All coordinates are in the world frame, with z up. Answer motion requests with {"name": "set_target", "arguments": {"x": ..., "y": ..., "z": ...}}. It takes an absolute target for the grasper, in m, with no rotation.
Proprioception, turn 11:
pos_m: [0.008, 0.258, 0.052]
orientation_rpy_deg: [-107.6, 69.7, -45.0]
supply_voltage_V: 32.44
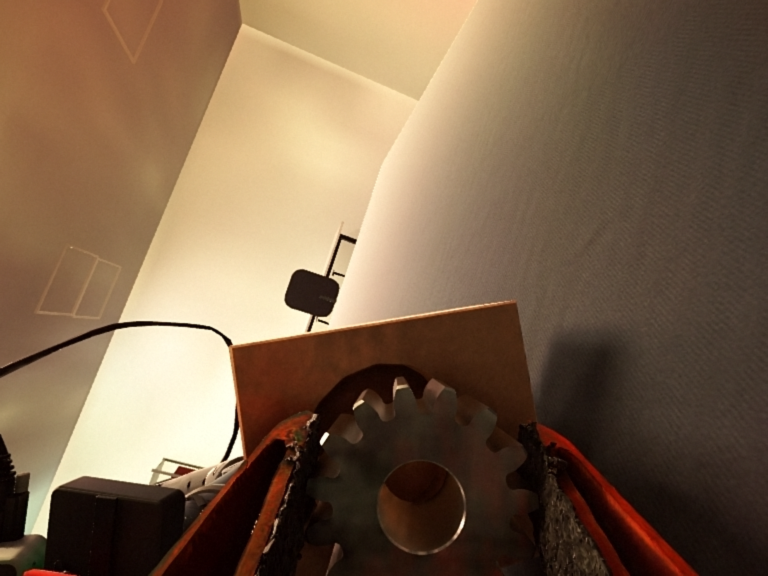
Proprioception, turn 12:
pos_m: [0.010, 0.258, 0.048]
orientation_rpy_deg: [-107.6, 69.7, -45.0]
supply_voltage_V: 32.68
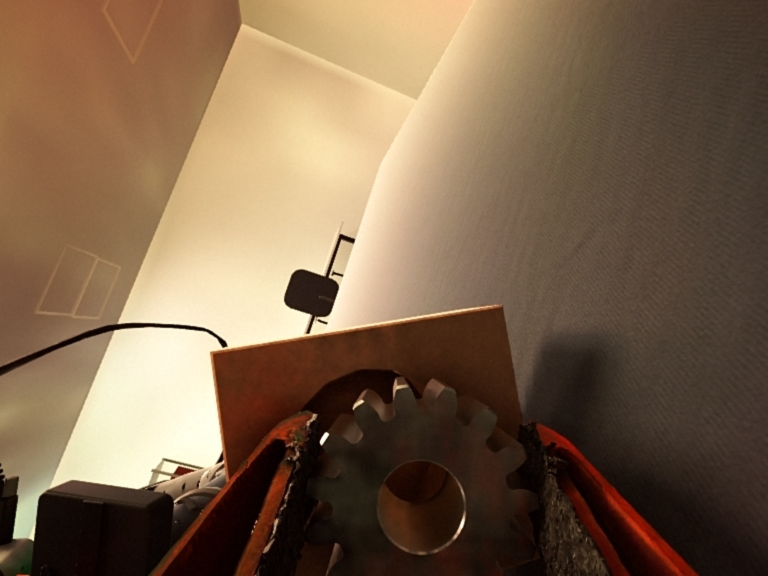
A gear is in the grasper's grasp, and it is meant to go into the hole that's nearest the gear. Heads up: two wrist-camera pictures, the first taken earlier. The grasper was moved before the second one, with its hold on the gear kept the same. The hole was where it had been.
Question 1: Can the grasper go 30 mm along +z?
{"name": "set_target", "arguments": {"x": 0.010, "y": 0.258, "z": 0.078}}
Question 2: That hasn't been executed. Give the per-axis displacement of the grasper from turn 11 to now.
[0.002, 0.000, -0.004]
